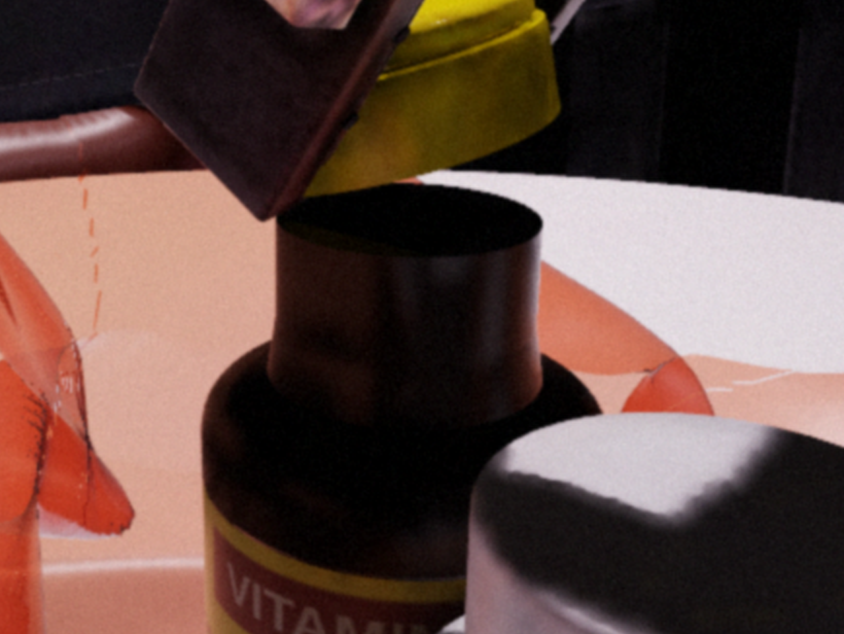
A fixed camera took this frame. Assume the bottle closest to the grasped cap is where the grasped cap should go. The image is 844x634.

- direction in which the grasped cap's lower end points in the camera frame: [0.25, 0.94, 0.23]
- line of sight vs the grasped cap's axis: 77.9°
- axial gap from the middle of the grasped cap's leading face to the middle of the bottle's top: 8.9 mm
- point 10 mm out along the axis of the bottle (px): (409, 133)
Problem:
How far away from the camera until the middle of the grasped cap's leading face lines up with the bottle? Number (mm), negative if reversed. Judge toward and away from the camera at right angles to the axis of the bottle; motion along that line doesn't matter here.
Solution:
-0.6
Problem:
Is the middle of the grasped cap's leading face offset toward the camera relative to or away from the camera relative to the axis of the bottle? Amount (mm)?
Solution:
away, 0.6 mm
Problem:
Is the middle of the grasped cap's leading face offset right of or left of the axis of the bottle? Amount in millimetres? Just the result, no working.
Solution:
left, 2.4 mm
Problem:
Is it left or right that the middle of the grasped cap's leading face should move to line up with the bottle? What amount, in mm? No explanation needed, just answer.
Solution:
right, 2.4 mm
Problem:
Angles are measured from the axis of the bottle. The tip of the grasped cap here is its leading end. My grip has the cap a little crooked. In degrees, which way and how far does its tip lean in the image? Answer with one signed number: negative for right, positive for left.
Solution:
-14.2°
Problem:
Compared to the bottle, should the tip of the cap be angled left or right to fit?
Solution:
Left.
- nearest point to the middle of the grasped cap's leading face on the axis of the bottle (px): (408, 142)
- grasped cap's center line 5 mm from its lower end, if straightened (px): (389, 99)
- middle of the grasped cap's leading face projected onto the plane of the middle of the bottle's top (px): (386, 214)
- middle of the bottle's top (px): (406, 216)
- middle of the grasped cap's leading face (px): (388, 141)
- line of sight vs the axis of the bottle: 73.8°
